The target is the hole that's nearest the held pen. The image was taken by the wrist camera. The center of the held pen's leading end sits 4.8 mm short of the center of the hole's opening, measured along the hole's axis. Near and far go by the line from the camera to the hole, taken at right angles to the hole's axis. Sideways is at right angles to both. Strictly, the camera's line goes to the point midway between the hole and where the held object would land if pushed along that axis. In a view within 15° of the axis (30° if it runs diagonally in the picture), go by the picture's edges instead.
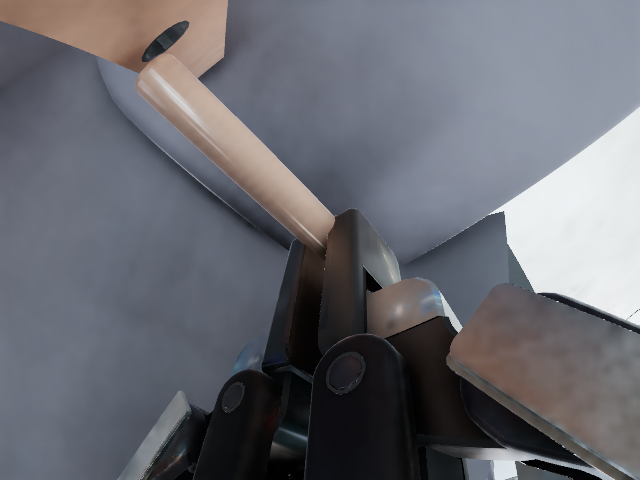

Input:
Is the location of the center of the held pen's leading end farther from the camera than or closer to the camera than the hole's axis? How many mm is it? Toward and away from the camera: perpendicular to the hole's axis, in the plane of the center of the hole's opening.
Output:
7.9 mm closer
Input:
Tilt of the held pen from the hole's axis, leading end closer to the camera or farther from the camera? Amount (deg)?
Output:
1° closer
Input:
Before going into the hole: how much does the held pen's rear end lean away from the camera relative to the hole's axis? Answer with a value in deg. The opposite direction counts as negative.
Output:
1
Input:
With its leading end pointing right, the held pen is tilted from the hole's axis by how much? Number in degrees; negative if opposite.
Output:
-5
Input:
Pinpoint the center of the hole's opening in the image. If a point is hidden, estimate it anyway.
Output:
(165, 41)
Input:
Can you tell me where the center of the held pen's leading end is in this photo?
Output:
(149, 69)
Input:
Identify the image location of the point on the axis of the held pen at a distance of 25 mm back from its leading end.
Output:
(238, 153)
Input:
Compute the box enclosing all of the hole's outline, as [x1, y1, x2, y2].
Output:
[146, 24, 184, 58]
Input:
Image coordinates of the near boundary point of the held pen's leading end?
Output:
(144, 65)
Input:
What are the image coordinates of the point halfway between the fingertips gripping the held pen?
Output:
(346, 248)
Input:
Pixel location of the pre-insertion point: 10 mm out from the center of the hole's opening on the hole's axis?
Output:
(192, 72)
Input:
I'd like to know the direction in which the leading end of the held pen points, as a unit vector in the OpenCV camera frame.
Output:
[-0.62, -0.58, -0.53]
